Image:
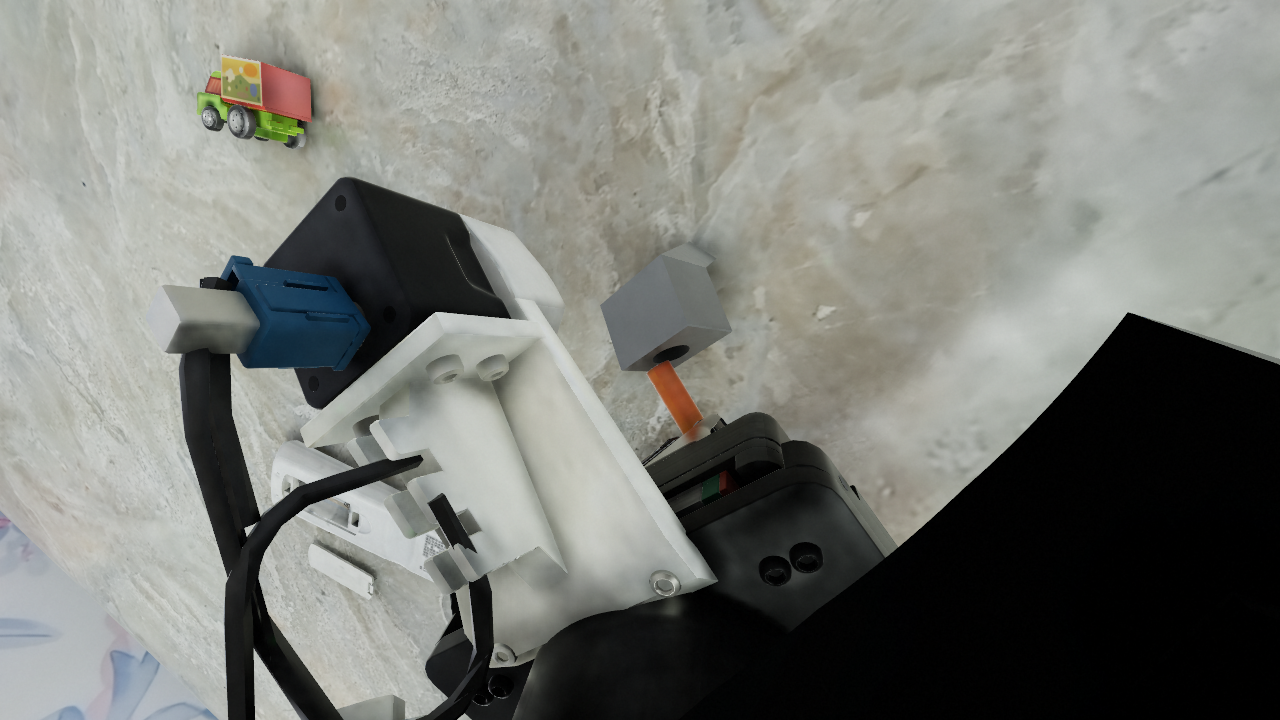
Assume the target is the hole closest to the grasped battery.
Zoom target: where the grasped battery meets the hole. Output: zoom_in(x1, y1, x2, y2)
zoom_in(590, 300, 720, 430)
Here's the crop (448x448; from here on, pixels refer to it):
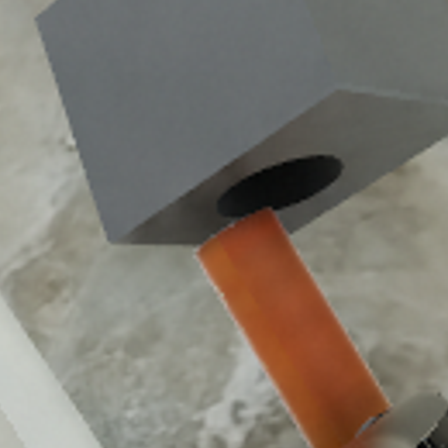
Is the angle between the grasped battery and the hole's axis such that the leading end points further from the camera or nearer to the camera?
nearer
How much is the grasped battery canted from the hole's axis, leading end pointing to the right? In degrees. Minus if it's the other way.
-11
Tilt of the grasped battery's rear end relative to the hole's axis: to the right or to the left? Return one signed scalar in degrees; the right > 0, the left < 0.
11
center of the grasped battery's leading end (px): x=230, y=226
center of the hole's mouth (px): x=279, y=187
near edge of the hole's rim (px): x=272, y=165
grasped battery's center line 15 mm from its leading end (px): x=297, y=338
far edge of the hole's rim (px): x=285, y=207
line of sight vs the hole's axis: 71 degrees
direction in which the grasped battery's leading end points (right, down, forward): [-0.51, -0.85, 0.10]
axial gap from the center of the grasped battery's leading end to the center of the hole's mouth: 2.5 mm
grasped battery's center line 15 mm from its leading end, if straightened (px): x=272, y=346
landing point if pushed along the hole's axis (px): x=223, y=207
